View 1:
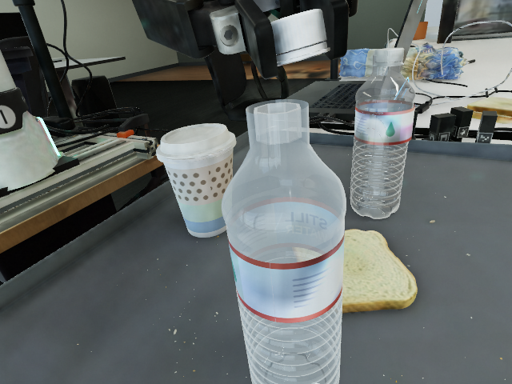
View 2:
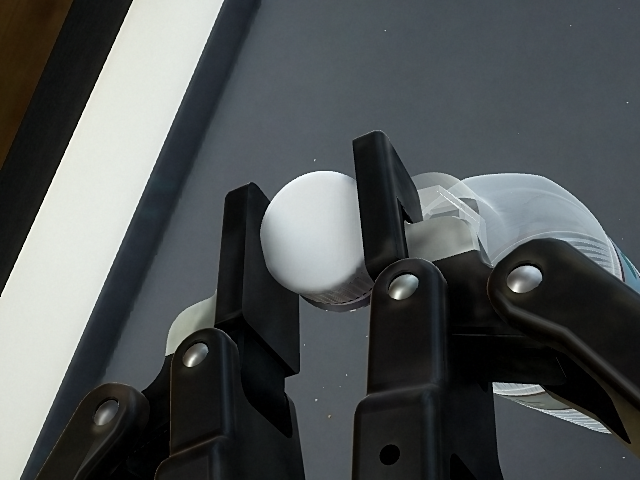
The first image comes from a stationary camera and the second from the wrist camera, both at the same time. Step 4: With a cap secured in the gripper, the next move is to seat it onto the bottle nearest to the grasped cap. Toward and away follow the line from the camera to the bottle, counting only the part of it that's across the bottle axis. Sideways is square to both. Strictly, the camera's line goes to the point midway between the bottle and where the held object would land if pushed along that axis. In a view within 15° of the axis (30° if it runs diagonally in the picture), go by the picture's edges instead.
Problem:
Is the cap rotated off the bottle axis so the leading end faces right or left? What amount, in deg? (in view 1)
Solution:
right, 10°

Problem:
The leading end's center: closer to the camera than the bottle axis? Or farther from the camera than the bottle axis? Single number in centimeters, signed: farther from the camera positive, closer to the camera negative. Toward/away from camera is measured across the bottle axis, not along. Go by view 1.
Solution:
0.90

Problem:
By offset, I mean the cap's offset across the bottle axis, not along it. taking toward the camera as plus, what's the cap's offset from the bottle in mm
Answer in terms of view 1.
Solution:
-9.0 mm

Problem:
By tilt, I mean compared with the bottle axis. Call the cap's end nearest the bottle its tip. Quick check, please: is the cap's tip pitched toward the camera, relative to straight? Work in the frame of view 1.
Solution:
Yes

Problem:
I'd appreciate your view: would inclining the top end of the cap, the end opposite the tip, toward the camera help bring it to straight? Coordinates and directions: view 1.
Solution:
Yes

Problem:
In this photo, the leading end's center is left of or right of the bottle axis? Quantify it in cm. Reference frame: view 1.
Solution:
right, 1.05 cm

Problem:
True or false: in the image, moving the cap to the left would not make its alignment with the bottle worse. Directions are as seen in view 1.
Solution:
True
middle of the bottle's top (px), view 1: (276, 107)
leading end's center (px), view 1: (299, 59)
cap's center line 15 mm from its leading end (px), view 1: (291, 21)
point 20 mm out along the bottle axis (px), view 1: (273, 58)
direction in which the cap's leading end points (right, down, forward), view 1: [0.26, 0.89, 0.38]
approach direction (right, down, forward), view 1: [0.09, 0.88, 0.46]
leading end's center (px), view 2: (344, 249)
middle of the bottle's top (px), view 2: (424, 228)
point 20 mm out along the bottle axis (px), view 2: (383, 199)
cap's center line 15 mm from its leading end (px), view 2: (317, 232)
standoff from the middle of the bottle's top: 1.78 cm
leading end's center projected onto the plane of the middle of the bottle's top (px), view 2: (384, 271)
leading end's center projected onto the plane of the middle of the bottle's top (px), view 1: (300, 101)

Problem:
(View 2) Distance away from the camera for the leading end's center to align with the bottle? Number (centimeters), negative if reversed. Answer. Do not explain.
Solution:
-0.32

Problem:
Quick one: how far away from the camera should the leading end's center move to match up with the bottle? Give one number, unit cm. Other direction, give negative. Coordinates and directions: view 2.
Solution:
-0.32

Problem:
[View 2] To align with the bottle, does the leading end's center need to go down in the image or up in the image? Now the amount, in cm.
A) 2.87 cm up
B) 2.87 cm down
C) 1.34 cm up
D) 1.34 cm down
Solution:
C
